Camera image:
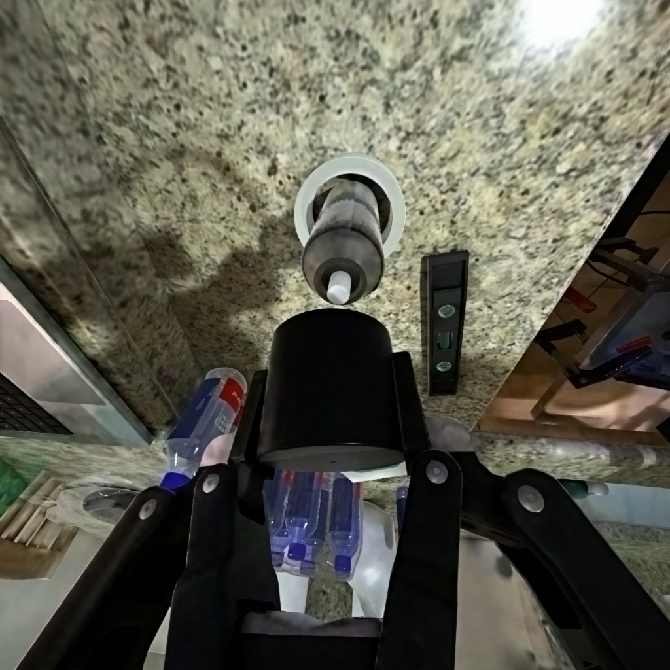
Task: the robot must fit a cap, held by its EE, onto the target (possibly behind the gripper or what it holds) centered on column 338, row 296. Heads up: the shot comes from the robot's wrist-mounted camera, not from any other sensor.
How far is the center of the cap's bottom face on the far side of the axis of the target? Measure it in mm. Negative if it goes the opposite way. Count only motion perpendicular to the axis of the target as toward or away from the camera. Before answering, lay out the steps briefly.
Leading end at (331, 345), target at (338, 296)
Gap along the axis ≈ 32.1 mm
Pushed straight on, it lands at (337, 305)
Its miss has a component of 9.3 px away from the camera
Scale that way ≈ 1.61 px/mm
Offset = 9.3 / 1.61 = 5.8 mm
So: 5.8

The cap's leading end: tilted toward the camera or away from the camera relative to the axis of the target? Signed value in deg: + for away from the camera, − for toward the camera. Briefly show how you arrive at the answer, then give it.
Leading end at (331, 345)
30 mm back along its center line: (332, 412)
If it were straight, that would be at (323, 401)
The difference has a component of 12.1 px away from the camera
At about 1.61 px/mm, that's 12.1 / 1.61 = 7.5 mm
Its back end leans asin(7.5 / 30) = 14° that way, so its leading end points toward the camera
So: -14

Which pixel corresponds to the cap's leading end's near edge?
(339, 307)

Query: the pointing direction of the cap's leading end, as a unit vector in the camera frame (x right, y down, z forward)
[-0.02, -0.82, 0.57]

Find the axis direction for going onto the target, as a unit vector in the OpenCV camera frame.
[0.09, -0.64, 0.76]

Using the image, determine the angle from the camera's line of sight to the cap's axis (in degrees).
58
